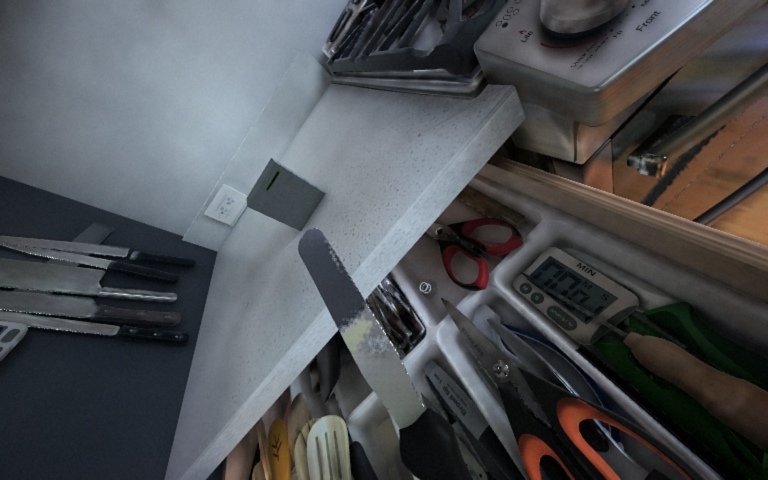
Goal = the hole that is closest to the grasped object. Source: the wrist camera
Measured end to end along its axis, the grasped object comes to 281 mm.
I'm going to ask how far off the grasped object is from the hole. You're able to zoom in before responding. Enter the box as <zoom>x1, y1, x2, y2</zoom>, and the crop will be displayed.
<zoom>200, 150, 450, 400</zoom>
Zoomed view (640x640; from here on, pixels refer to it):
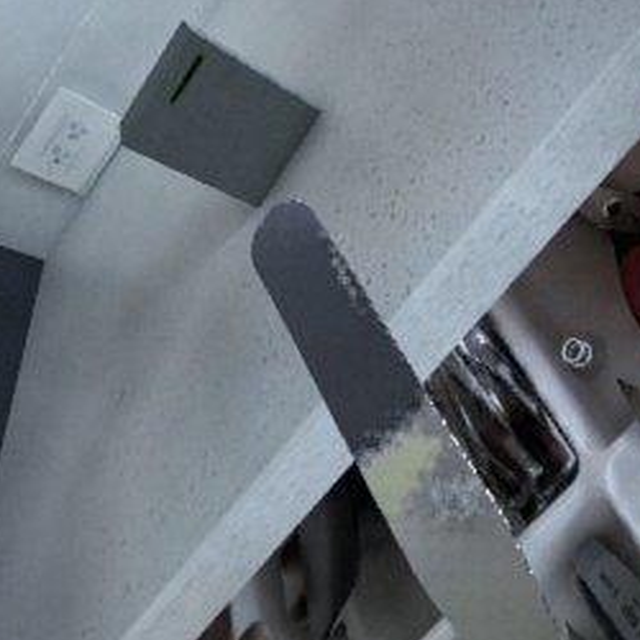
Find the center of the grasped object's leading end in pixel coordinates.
[267, 214]
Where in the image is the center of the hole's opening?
[186, 79]
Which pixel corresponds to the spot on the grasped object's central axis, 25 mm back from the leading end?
[302, 273]
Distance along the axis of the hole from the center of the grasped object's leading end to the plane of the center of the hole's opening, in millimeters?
Can't tell exactly from nearly end-on: about 165 to 202 mm. A side view would settle it.
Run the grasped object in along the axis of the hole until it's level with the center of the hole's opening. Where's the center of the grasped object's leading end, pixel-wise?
[194, 85]
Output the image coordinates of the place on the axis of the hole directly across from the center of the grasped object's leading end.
[255, 205]
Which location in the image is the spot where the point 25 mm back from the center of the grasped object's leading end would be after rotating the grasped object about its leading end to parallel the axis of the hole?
[287, 249]
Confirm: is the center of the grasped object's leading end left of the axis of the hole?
no
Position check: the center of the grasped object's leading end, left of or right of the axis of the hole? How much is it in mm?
3 mm right
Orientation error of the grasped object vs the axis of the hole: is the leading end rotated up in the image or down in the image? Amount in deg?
26 degrees up
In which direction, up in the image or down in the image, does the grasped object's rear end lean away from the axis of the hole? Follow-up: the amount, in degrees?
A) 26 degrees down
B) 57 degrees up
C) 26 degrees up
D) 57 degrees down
A
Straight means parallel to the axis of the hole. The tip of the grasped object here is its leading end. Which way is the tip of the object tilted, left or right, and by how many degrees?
Left, 8 degrees
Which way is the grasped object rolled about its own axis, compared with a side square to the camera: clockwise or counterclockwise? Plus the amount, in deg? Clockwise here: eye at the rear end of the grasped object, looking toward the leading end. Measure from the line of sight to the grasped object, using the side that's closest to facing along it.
34 degrees counterclockwise
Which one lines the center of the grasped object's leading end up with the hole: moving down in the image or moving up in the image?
up
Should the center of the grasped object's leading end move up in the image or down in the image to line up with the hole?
up
